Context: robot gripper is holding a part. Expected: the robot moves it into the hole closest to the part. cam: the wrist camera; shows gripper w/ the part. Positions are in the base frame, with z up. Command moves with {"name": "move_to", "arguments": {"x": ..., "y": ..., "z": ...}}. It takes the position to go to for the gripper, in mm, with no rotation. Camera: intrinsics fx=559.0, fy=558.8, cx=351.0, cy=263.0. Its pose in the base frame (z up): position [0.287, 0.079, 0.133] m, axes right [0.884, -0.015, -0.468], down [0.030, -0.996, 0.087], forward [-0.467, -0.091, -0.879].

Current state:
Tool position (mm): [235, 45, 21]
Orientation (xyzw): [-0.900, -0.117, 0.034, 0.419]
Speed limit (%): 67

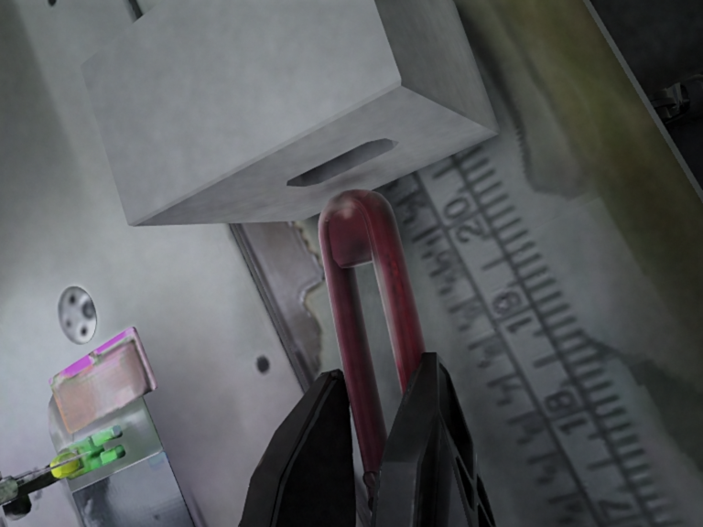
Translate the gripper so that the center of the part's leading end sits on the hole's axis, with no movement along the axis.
{"name": "move_to", "arguments": {"x": 242, "y": 48, "z": 36}}
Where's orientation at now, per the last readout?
[-0.900, -0.117, 0.034, 0.419]
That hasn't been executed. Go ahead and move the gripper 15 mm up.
{"name": "move_to", "arguments": {"x": 235, "y": 45, "z": 36}}
